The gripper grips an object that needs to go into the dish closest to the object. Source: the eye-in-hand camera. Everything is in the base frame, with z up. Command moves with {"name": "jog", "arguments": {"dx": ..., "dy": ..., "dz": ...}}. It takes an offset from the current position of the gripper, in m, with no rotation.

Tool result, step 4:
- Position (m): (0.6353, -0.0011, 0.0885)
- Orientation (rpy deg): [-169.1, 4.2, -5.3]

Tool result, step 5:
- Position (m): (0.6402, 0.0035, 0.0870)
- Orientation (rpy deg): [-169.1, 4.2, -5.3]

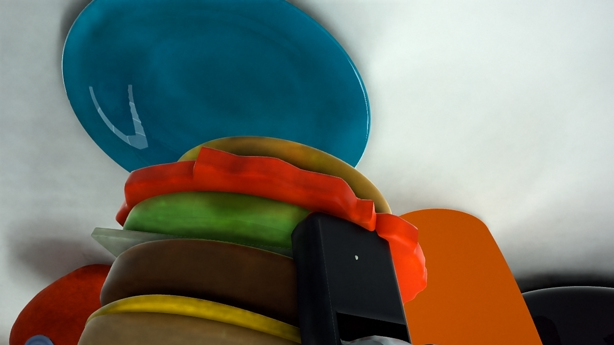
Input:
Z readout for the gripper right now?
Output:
0.0870 m

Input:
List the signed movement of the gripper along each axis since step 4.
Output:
(0.0049, 0.0046, -0.0015)

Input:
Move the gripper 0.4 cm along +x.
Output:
{"name": "jog", "arguments": {"dx": 0.0040, "dy": 0.0000, "dz": 0.0000}}

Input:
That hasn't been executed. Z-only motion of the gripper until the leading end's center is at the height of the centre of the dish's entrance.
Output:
{"name": "jog", "arguments": {"dx": 0.0000, "dy": 0.0000, "dz": -0.0308}}
